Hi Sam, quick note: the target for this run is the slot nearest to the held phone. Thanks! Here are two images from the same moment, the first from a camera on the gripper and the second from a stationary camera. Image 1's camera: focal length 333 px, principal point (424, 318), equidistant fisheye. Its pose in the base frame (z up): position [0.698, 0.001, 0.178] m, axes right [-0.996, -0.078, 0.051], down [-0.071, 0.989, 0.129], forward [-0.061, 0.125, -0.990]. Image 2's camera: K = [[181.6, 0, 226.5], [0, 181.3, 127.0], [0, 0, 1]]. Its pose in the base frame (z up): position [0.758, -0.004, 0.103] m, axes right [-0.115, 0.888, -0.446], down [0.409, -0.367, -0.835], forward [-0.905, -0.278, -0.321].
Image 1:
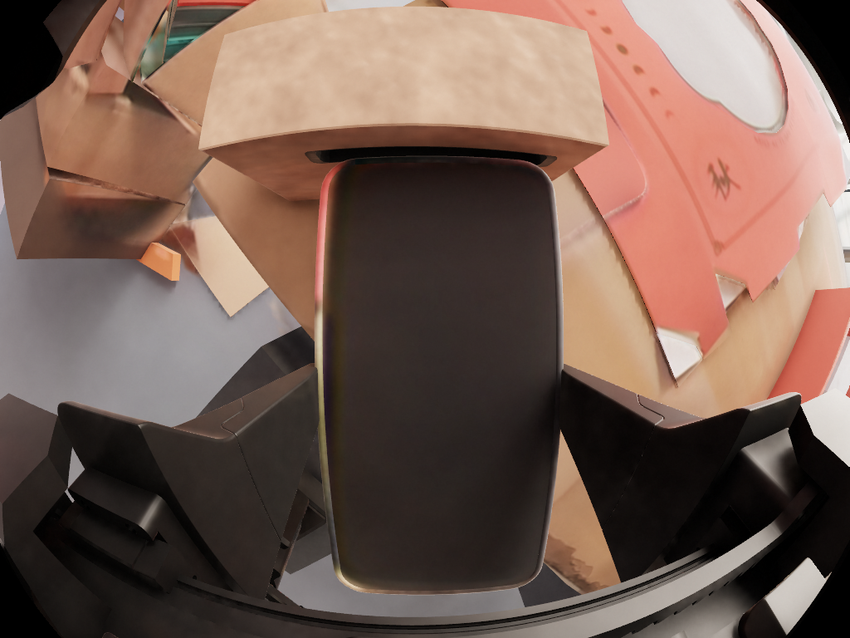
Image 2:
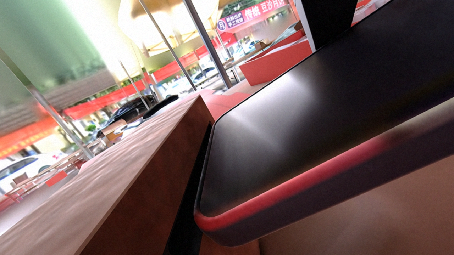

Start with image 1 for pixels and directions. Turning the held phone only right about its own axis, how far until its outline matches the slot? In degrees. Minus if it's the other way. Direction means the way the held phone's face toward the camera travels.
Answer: 1.6
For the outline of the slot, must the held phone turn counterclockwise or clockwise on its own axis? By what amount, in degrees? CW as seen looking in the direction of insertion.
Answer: 1.6 degrees clockwise
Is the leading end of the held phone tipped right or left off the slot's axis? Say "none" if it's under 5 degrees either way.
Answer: none
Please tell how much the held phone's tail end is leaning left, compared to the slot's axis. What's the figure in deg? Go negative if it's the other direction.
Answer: -0.7
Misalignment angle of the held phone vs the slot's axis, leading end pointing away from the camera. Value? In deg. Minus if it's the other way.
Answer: 9.4
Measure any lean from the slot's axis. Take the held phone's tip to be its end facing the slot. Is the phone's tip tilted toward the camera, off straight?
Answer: No.
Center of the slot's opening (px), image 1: (432, 153)
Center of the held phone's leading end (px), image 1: (438, 160)
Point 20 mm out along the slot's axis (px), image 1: (432, 207)
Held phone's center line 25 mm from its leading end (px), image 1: (439, 227)
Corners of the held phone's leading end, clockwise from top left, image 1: (339, 157), (535, 158), (527, 171), (346, 170)
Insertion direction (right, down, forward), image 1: [0.00, -0.99, -0.13]
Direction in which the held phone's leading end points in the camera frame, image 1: [-0.01, -1.00, 0.03]
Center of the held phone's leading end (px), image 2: (210, 162)
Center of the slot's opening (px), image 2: (204, 167)
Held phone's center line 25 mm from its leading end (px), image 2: (257, 134)
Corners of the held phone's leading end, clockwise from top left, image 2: (211, 124), (221, 137), (210, 241), (187, 221)
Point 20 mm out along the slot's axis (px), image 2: (245, 150)
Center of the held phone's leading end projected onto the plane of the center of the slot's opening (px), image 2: (205, 165)
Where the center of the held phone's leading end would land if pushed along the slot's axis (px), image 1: (438, 153)
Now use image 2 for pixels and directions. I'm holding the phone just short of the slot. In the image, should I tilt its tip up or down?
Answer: Up
